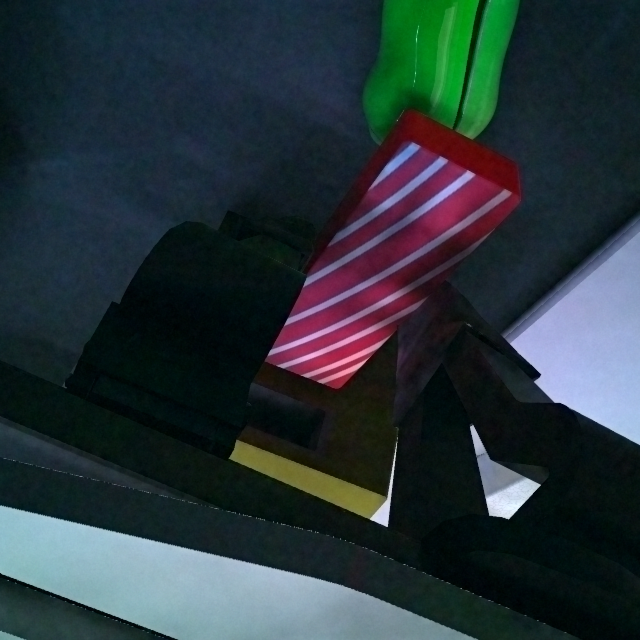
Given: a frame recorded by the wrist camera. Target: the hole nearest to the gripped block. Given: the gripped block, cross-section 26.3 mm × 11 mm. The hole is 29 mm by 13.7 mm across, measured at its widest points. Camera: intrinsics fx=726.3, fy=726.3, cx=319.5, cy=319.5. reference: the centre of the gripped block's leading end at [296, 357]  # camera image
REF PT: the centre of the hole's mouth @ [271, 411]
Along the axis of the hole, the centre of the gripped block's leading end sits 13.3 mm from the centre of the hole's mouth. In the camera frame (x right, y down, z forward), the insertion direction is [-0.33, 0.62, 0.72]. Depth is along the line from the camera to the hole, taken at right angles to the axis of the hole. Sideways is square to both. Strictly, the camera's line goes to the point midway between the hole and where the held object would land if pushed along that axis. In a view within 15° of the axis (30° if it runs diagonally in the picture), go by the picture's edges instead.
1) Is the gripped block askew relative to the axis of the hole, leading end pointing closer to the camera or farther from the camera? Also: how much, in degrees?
0 degrees
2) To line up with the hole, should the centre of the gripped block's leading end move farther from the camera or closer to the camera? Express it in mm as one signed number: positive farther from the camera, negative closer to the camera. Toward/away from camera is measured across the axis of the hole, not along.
-9.8
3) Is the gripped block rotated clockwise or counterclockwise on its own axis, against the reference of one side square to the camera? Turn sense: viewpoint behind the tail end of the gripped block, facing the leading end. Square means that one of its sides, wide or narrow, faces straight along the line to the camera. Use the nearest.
Counterclockwise
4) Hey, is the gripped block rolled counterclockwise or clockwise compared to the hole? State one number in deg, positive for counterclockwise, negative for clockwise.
6
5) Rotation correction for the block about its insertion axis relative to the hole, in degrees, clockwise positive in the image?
+6
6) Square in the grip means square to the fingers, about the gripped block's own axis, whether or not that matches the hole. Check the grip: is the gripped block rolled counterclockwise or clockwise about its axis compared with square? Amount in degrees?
Counterclockwise, 6 degrees
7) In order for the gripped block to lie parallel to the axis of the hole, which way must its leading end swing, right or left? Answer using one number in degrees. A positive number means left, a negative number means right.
-8
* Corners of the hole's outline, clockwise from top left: [228, 372], [326, 411], [315, 451], [212, 412]
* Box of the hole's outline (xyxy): [212, 372, 326, 451]
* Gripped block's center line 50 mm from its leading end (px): [394, 239]
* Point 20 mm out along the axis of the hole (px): [293, 369]
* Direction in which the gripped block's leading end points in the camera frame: [-0.44, 0.54, 0.72]
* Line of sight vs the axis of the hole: 36 degrees
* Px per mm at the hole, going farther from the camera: 3.0
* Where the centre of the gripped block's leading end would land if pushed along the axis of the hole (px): [282, 384]
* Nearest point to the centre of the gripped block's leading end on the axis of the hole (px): [285, 384]
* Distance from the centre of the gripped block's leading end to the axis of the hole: 9.8 mm
